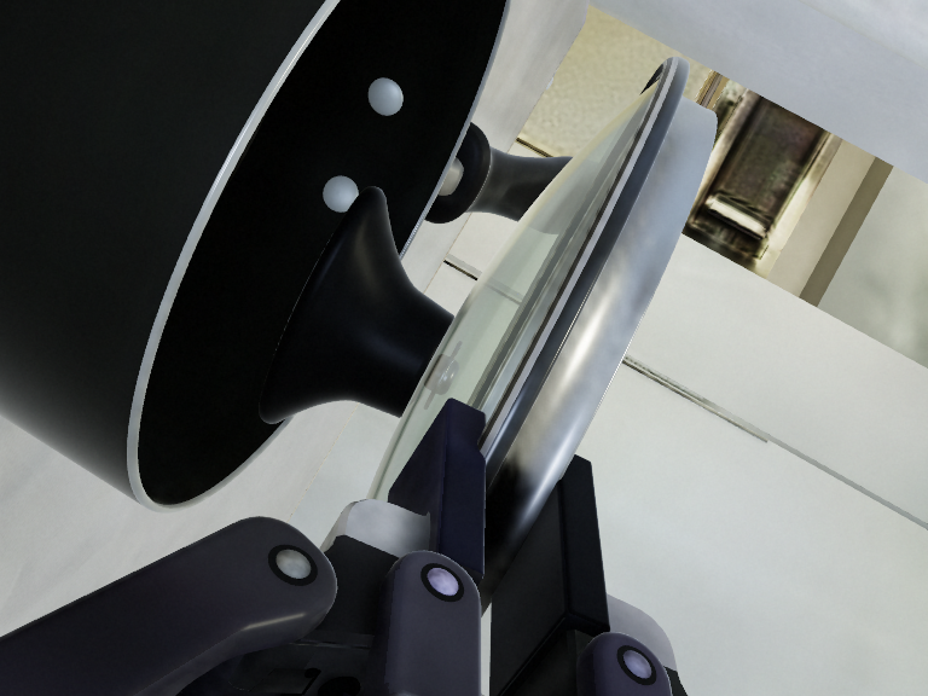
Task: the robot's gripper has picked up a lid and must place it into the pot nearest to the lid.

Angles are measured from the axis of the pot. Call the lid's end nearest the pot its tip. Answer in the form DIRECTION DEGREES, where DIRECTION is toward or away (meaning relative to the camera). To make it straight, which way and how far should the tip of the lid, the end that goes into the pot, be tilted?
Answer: away 5
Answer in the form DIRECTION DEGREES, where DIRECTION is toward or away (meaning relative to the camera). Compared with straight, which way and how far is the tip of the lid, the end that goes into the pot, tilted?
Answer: toward 5
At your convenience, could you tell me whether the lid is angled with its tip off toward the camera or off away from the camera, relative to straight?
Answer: Toward
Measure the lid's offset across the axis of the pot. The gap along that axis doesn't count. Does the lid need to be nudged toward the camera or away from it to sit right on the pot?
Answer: Away from it
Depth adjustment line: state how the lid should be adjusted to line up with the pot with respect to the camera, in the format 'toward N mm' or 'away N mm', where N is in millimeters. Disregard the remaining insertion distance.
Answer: away 6.1 mm
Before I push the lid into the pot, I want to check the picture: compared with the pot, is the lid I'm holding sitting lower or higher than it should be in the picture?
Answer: lower
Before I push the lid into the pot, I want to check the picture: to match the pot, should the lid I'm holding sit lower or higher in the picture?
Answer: higher
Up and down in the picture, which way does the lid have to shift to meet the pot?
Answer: Up
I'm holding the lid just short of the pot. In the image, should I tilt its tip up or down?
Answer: Up
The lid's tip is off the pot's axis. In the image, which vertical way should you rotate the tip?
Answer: Up
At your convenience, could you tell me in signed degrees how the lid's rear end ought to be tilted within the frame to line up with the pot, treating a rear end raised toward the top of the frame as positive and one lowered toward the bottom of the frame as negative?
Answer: -2°
